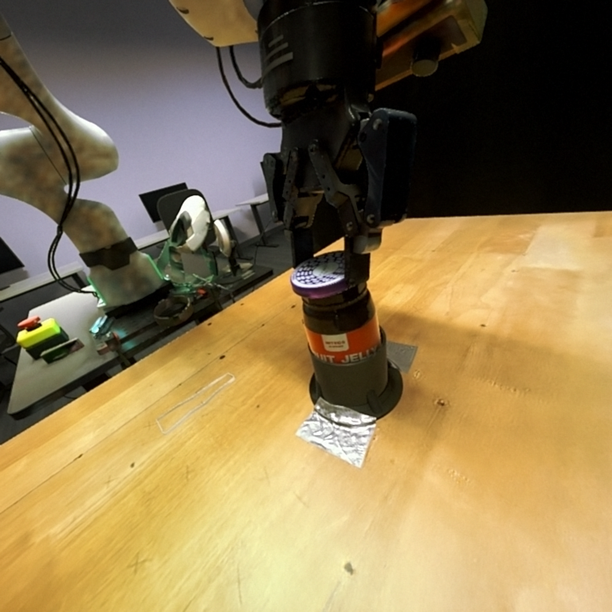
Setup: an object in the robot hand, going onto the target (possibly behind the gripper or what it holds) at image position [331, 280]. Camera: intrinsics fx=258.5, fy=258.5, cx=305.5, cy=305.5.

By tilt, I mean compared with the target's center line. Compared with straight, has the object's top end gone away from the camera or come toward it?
Toward
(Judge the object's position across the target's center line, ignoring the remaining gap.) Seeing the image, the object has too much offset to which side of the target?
The left
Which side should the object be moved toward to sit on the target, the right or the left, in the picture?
right
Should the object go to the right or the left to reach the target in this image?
The right
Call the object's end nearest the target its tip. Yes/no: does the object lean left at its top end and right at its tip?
yes
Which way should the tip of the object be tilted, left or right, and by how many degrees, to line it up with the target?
Left, 4 degrees
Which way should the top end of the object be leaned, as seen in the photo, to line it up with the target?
Right
